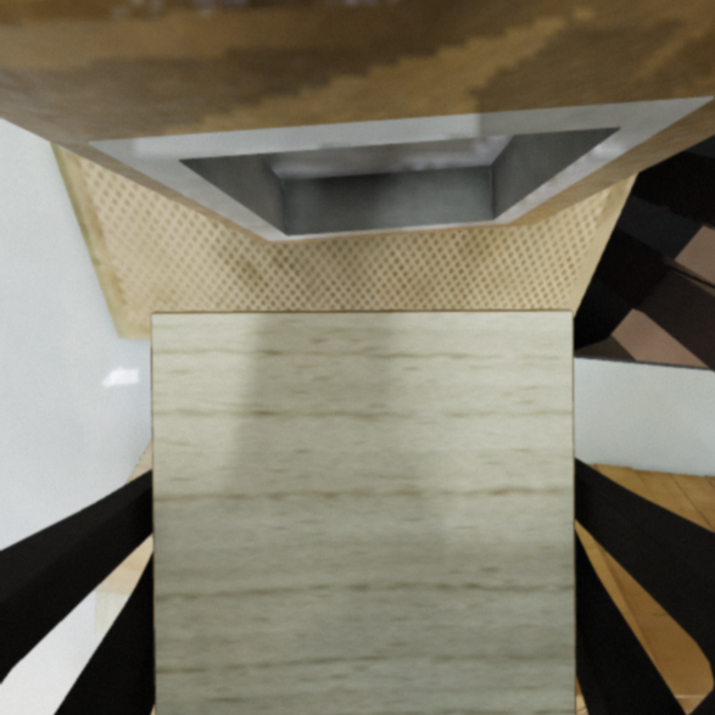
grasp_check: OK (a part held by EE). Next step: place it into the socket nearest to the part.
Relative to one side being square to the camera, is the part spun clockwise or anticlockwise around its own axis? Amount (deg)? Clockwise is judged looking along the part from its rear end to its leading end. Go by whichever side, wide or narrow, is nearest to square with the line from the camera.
1 deg anticlockwise

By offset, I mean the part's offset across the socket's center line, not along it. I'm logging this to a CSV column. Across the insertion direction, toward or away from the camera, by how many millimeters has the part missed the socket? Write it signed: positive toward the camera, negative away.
3

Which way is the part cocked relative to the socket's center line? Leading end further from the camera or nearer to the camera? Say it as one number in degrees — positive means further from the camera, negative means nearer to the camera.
+6

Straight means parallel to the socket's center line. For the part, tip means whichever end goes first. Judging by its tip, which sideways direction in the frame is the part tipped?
Right

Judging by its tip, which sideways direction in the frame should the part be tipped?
Left

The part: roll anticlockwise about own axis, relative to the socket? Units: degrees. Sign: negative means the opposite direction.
-1

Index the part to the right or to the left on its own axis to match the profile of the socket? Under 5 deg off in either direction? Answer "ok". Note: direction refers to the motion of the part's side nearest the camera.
ok

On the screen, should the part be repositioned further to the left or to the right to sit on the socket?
It should be repositioned further to the right.
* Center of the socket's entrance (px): [394, 201]
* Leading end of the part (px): [369, 321]
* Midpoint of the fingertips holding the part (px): [370, 452]
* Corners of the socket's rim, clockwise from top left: [176, 159], [623, 126], [493, 220], [287, 236]
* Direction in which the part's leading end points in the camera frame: [-0.01, -1.00, 0.00]
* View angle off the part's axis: 87 deg
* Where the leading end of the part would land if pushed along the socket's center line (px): [359, 201]
